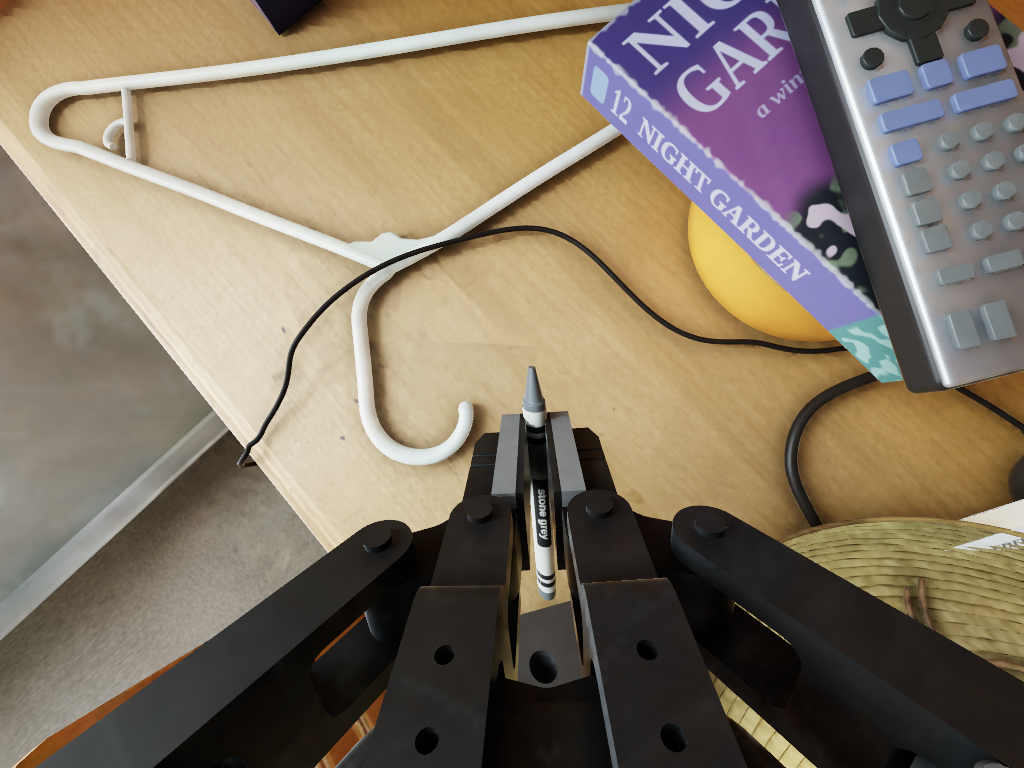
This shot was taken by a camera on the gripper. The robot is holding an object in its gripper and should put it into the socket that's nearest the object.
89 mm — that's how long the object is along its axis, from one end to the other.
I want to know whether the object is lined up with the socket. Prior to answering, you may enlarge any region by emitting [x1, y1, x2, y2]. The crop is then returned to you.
[430, 470, 660, 700]
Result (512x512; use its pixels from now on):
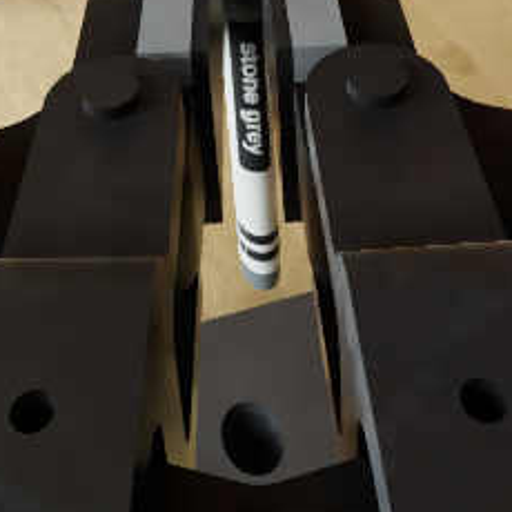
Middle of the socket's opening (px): (252, 437)
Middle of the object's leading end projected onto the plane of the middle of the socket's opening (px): (269, 382)
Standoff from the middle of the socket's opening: 24.7 mm
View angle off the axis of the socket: 35 deg
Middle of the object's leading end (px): (261, 272)
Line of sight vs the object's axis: 36 deg
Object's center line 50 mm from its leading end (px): (243, 28)
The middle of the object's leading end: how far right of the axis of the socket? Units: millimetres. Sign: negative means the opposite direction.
+3.5
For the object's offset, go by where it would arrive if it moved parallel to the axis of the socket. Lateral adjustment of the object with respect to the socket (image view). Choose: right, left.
Left
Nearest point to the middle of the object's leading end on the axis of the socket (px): (242, 324)
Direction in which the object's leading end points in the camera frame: [0.09, 0.88, 0.47]
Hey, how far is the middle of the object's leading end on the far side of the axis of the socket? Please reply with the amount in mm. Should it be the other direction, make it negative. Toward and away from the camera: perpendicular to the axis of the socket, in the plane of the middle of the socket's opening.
+9.3
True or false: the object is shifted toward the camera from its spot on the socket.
False
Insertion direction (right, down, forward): [0.08, 0.93, 0.37]
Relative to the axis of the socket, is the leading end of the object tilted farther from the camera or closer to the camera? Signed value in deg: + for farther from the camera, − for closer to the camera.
+6
